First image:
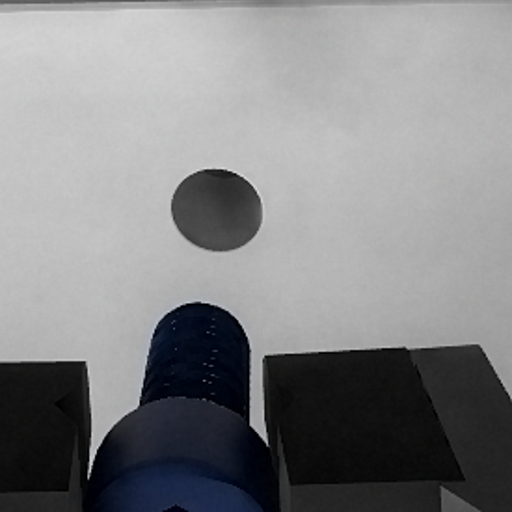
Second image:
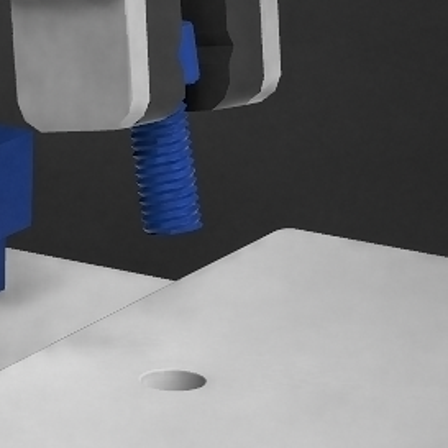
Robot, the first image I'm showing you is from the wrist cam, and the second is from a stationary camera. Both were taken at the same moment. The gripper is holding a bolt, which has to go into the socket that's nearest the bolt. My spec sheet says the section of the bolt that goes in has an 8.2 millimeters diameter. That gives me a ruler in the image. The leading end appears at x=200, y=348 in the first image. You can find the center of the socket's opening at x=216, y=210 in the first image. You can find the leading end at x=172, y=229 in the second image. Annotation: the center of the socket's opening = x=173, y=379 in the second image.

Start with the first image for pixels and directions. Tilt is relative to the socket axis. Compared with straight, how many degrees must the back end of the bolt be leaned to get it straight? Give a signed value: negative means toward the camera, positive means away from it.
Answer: +12.1°
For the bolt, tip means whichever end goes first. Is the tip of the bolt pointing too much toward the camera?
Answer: No
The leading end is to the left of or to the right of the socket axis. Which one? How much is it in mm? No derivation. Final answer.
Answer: Left, 0.3 mm
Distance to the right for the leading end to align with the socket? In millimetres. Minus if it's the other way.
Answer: +0.3
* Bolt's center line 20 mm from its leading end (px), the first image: x=186, y=490
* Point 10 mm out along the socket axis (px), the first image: x=211, y=270
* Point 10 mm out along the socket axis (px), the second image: x=175, y=311
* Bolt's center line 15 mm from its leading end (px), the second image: x=158, y=121
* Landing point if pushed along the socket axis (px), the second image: x=168, y=379
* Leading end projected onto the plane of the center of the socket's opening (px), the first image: x=214, y=205
